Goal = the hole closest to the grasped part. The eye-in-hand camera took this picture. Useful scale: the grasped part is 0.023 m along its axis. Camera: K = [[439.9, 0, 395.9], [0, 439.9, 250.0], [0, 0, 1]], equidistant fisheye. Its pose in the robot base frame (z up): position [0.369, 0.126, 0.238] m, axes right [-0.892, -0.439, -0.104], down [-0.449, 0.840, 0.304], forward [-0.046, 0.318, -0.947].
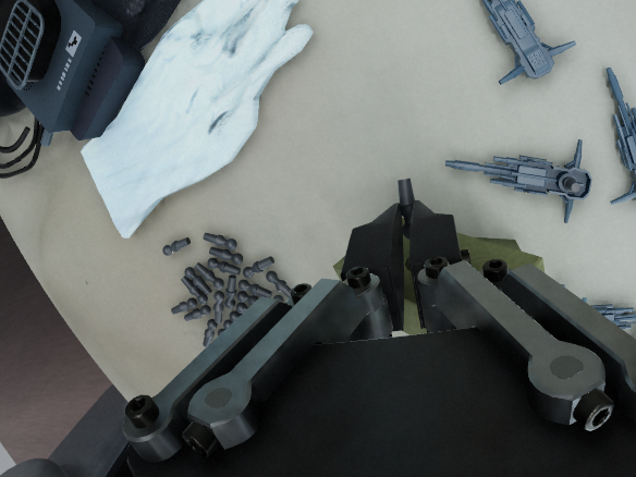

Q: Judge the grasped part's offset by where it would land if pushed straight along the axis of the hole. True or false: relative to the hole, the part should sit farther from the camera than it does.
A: False

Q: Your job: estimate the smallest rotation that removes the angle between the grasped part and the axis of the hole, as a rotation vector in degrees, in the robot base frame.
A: [-19, -14, 8]
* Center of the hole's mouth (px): (421, 260)
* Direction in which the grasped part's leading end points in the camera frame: [0.15, 0.96, 0.22]

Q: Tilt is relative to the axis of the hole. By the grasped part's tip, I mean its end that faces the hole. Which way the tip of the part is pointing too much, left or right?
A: It points too much to the left.

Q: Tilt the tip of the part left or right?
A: Right
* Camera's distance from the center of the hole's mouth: 16.7 cm
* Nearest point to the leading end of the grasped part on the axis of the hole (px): (416, 245)
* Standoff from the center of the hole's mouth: 7.5 mm
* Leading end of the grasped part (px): (413, 239)
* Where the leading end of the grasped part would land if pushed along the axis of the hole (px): (418, 254)

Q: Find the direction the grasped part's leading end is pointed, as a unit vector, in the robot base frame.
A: [-0.58, 0.81, 0.06]
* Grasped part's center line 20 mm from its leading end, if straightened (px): (396, 195)

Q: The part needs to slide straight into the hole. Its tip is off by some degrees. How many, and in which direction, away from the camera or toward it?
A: 22 degrees, toward the camera.

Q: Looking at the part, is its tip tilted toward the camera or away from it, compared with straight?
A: toward
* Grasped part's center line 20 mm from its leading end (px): (405, 187)
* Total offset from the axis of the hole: 4.1 mm
